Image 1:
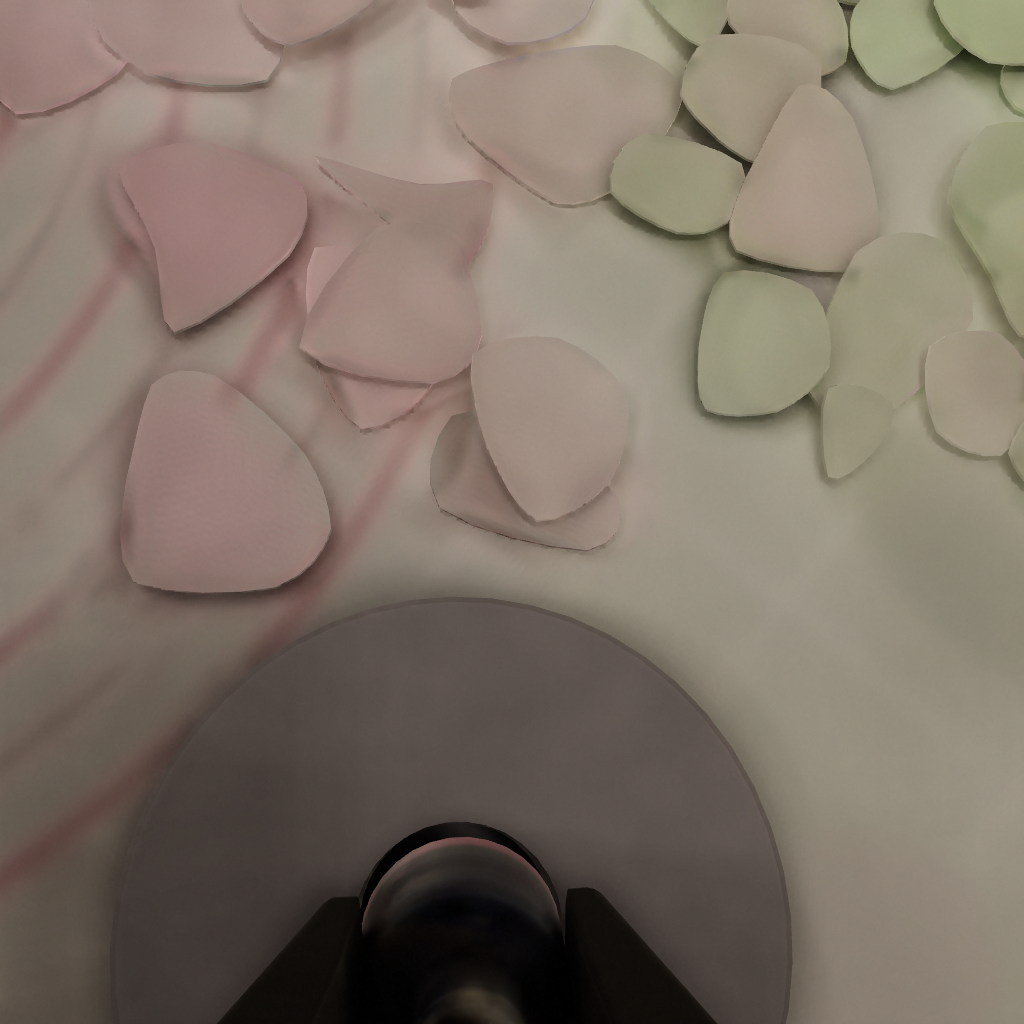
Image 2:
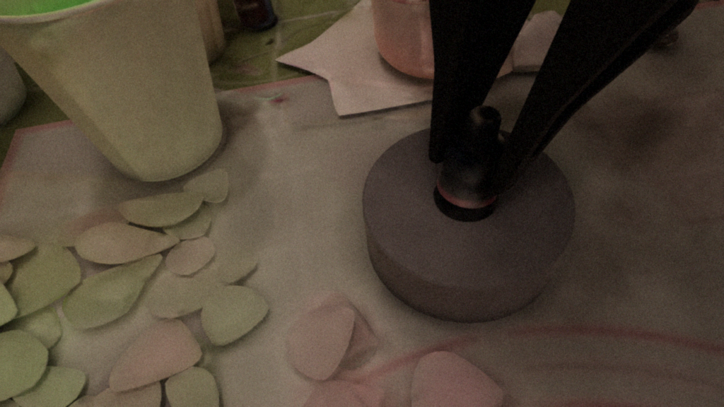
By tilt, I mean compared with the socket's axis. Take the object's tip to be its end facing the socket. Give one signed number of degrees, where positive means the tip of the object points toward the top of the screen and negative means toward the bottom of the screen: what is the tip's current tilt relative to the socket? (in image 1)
11
